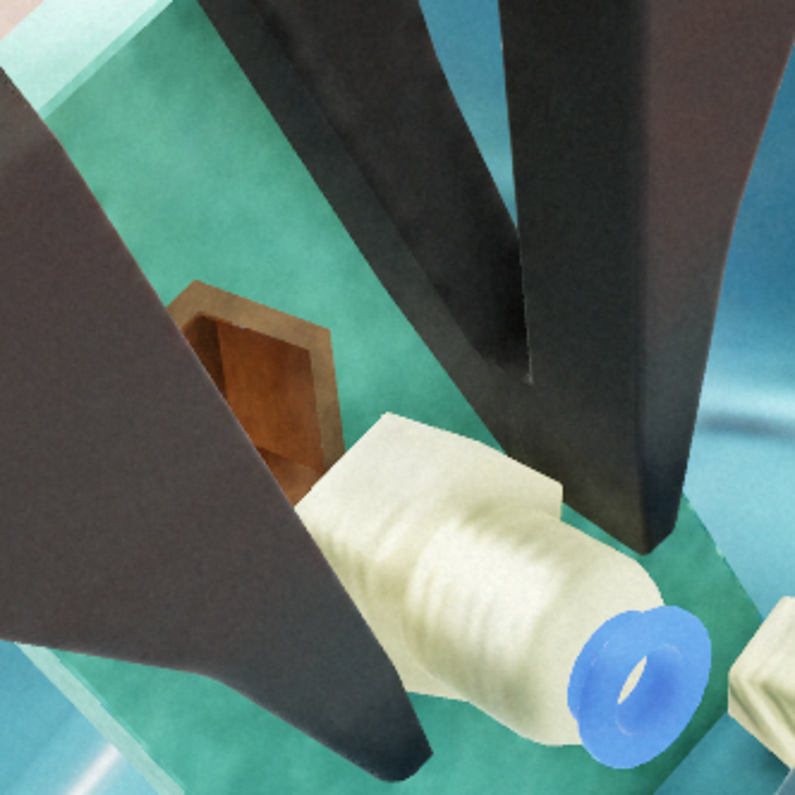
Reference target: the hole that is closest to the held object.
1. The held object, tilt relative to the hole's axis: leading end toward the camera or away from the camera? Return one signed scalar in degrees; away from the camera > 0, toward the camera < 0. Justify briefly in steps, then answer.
If it were straight, the held object would be seen about 36° from end-on
It's seen about 48° from end-on
Its tail end leans 48 - 36 = 12° away from the camera, so its leading end points toward the camera
So: -12
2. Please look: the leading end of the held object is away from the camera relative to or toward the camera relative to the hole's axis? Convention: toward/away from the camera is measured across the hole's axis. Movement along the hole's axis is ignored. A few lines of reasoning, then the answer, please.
Leading end at [382, 532], hole at [218, 440]
Gap along the axis ≈ 19.6 mm
Pushed straight in, it lands at [247, 471]
Its miss has a component of 38.5 px away from the camera
Scale that way ≈ 11.21 px/mm
Offset = 38.5 / 11.21 = 3.4 mm
So: Away
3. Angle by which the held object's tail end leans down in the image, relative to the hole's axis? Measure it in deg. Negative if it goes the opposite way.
5
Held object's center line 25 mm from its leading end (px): [644, 687]
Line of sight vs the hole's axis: 30°
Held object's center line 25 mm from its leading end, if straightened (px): [607, 633]
